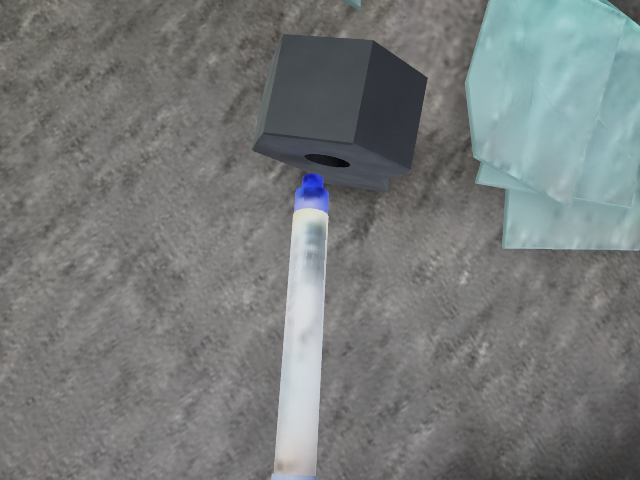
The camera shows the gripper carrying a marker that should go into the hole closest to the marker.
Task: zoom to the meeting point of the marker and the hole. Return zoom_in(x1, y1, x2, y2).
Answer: zoom_in(220, 140, 380, 300)
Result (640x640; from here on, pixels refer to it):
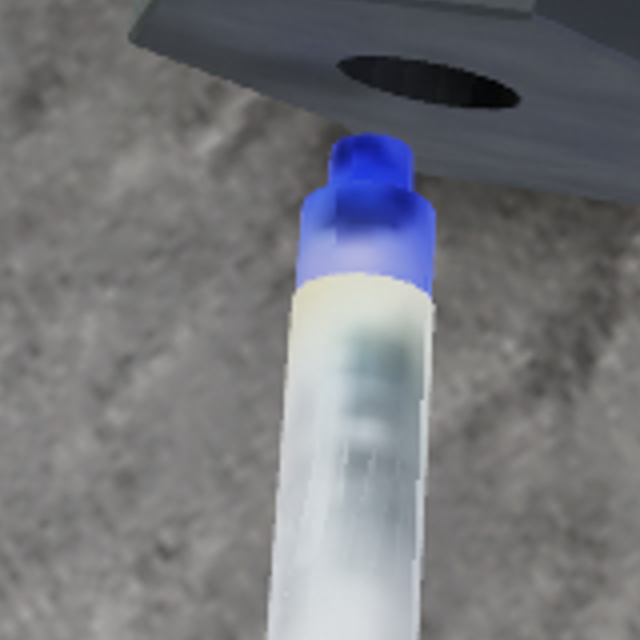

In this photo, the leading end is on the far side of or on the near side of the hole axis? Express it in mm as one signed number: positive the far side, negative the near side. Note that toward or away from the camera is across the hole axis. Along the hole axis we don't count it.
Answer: 1.9

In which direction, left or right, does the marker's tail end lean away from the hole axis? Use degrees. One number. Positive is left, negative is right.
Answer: -7

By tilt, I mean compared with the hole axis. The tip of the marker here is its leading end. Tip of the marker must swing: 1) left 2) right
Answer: 2

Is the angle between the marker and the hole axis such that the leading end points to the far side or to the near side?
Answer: Far side

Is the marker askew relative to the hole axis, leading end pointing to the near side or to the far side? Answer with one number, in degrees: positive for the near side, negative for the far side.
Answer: -19

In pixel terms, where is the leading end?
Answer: [372, 154]

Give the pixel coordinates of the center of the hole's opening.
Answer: [429, 83]

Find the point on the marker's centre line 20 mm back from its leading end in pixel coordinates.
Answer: [357, 384]

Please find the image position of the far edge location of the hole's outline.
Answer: [424, 102]

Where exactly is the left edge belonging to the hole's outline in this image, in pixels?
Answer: [336, 64]

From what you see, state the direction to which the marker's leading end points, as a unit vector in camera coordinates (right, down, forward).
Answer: [0.05, -0.92, 0.38]

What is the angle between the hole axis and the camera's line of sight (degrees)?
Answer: 78

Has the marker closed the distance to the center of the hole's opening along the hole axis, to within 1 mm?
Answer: No

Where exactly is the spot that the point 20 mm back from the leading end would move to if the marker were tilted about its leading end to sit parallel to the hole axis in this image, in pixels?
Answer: [323, 399]

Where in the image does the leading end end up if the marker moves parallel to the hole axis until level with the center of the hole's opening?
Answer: [386, 80]

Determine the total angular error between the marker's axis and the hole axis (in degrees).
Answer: 20
